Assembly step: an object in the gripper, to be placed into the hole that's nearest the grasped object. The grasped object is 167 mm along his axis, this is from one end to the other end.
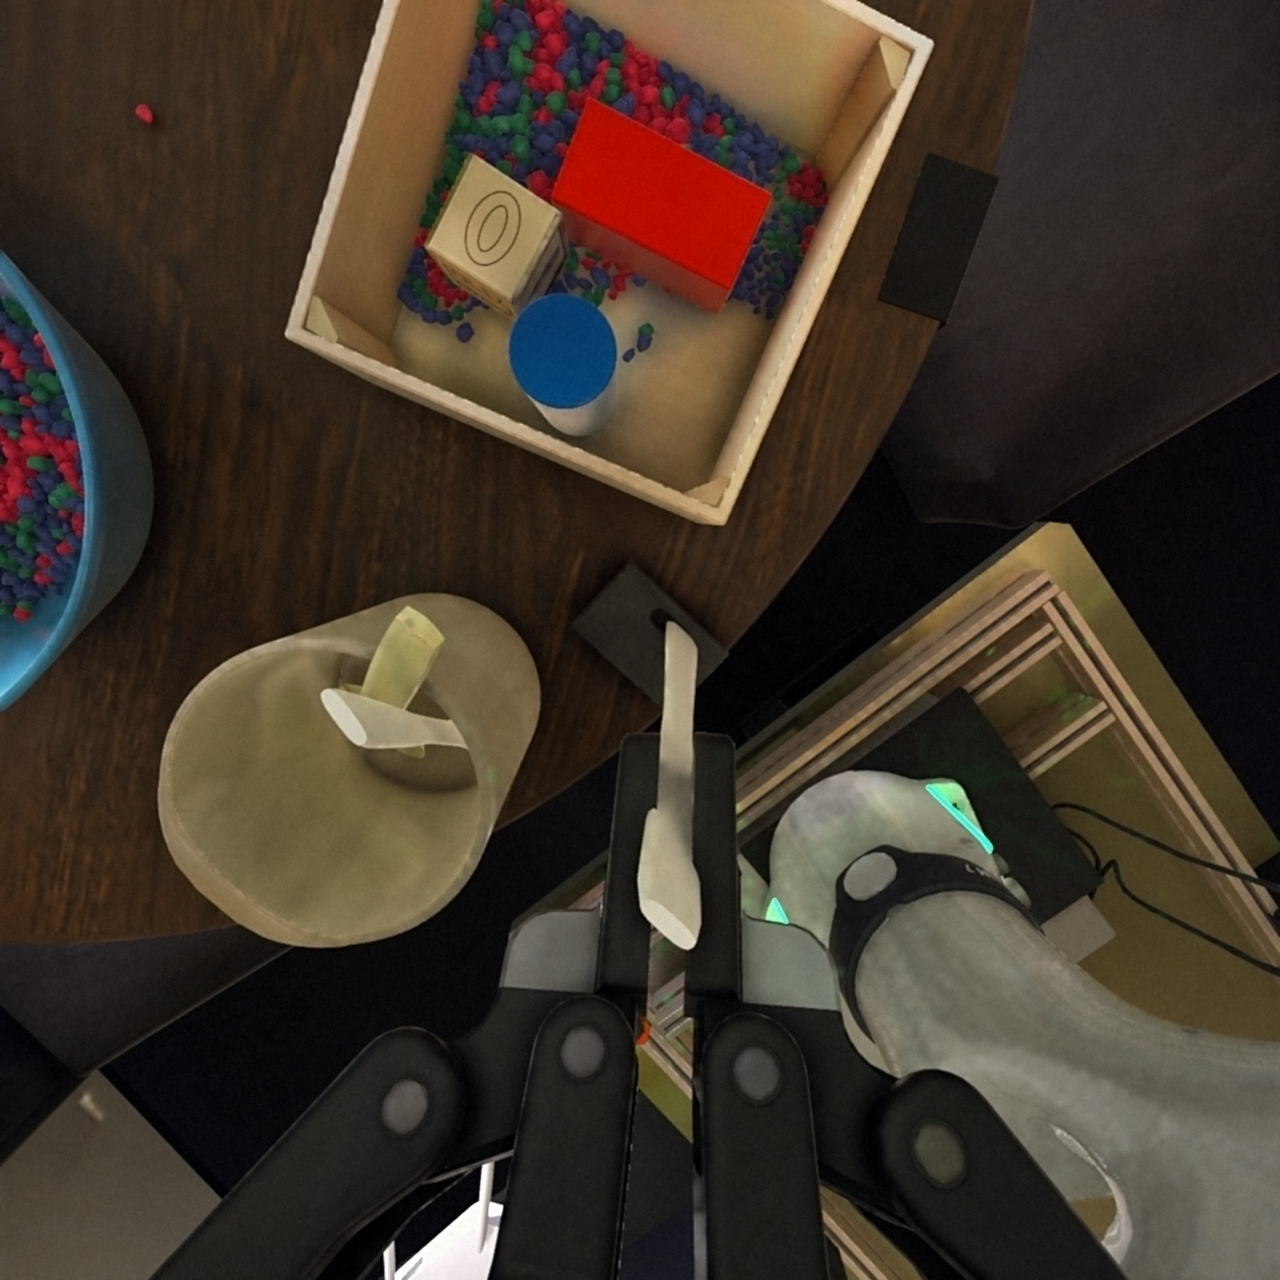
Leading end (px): [682, 633]
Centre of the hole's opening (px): [671, 629]
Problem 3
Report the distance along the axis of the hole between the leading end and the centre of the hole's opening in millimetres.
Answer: Unclear when looking along the axis: about 0 to 9 mm. A look from the side would settle it.
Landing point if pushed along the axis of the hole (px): [681, 633]
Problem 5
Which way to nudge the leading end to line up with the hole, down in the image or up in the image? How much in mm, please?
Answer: 1.3 mm up
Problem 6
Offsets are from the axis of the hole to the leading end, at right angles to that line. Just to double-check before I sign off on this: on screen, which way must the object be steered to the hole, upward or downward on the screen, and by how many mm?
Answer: Upward, 1.3 mm
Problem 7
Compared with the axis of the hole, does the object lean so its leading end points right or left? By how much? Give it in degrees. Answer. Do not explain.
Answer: 5.4° right
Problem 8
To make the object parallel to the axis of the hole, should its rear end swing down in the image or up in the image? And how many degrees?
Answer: 1.2° up
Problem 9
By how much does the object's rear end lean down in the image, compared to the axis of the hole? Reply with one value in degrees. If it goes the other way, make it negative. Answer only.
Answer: 1.2
